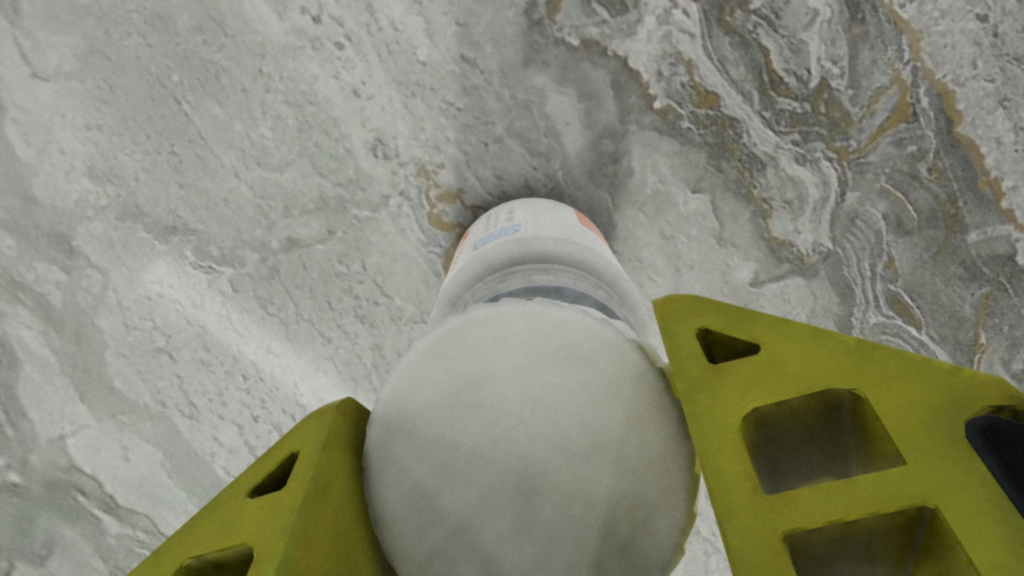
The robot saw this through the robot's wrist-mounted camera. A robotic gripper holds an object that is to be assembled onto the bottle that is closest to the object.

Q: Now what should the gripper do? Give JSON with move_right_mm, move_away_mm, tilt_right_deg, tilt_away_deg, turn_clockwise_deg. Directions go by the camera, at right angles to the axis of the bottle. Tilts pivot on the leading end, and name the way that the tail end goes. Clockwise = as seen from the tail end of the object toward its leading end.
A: {"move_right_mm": 0.1, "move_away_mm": -0.2, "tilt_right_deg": 13, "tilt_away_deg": 20, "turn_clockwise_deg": 0}
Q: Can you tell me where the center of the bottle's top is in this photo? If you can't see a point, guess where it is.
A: [542, 388]
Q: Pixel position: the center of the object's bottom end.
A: [546, 452]
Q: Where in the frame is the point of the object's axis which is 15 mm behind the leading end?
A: [519, 470]
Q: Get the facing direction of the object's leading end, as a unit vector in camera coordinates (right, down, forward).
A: [0.26, 0.08, 0.96]
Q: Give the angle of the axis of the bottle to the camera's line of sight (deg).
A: 23°
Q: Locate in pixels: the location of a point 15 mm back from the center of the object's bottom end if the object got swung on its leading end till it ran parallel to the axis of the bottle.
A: [551, 513]
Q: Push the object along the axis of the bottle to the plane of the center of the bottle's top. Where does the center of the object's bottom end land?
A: [541, 389]
